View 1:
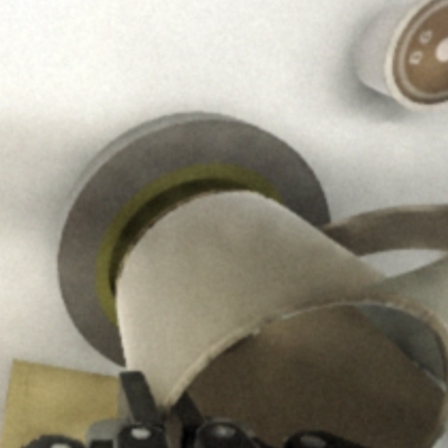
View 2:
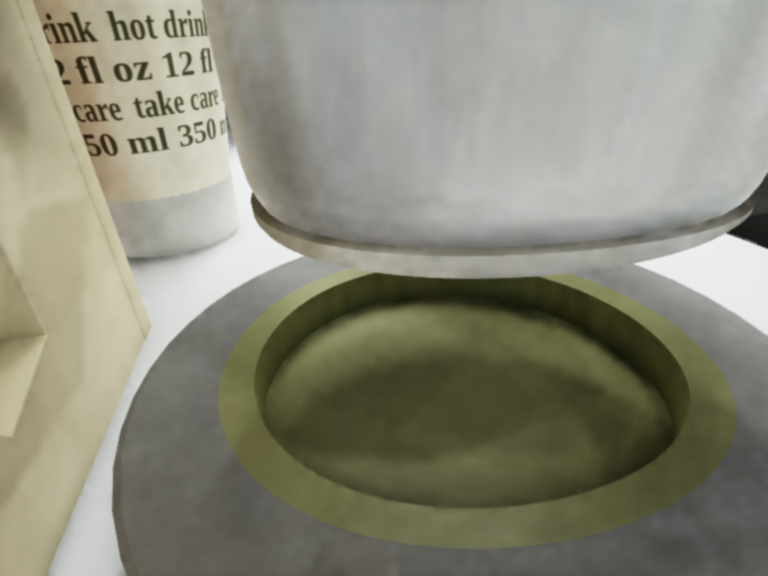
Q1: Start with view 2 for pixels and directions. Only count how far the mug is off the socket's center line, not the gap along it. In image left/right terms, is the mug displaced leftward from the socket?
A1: No
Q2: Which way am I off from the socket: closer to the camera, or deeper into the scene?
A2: Deeper into the scene.
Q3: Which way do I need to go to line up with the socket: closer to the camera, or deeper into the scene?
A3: Closer to the camera.
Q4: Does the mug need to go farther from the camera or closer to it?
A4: Closer to the camera, by 5.6 mm.
